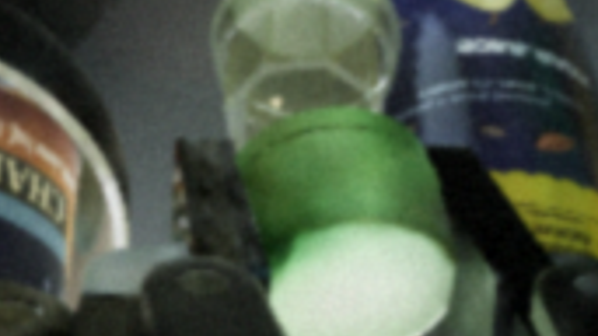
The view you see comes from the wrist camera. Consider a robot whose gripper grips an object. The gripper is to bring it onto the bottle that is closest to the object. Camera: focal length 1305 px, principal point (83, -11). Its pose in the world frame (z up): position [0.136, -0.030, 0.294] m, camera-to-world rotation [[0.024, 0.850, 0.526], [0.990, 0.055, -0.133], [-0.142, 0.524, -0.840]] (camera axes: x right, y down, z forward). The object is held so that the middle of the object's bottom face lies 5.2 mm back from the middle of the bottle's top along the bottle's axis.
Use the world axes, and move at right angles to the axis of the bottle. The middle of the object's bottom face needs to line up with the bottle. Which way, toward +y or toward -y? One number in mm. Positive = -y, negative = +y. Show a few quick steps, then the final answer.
Move to the right ≈ -2.7 mm, along [-0.08, 1.00, 0.00]
Move further from the camera ≈ -4.8 mm, along [1.00, 0.08, 0.00]
y: -2.7 × 1.0 + -4.8 × 0.08 = -3.1 mm
=> +3.1

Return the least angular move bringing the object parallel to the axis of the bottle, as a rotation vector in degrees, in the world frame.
[8, -5, 0]

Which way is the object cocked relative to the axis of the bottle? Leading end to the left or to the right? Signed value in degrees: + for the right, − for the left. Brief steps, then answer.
Leading end at (327, 180)
10 mm back along its center line: (340, 241)
If it were straight, that would be at (328, 235)
The difference has a component of 11.7 px to the right
At about 8.63 px/mm, that's 11.7 / 8.63 = 1.4 mm
Its back end leans asin(1.4 / 10) = 8° that way, so its leading end points to the left
=> -8

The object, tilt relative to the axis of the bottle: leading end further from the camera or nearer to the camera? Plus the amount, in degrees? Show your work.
If it were straight, the object would be seen about 40° from end-on
It's seen about 46° from end-on
Its back end leans 46 - 40 = 6° further from the camera, so its leading end points nearer to the camera
=> 6 degrees nearer

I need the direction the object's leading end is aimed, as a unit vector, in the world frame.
[-0.09, -0.14, -0.99]

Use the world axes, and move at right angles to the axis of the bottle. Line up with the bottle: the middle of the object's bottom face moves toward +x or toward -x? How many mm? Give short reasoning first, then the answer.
Move to the right ≈ -2.7 mm, along [-0.08, 1.00, 0.00]
Move further from the camera ≈ -4.8 mm, along [1.00, 0.08, 0.00]
x: -2.7 × -0.08 + -4.8 × 1.0 = -4.6 mm
=> 4.6 mm -x

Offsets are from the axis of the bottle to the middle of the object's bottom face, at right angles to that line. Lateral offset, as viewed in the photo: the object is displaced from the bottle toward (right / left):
Right

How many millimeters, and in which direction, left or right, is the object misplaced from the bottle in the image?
2.7 mm, right

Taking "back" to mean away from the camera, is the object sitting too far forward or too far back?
too far back

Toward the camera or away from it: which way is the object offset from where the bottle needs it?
Away
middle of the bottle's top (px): (304, 123)
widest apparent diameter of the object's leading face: 204 px
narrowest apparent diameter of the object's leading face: 141 px
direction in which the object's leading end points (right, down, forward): [0.00, -0.60, 0.80]
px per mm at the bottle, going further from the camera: 6.3
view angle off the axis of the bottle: 37 degrees
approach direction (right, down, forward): [0.14, -0.52, 0.84]
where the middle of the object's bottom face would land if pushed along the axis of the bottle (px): (326, 154)
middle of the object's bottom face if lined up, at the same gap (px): (304, 149)
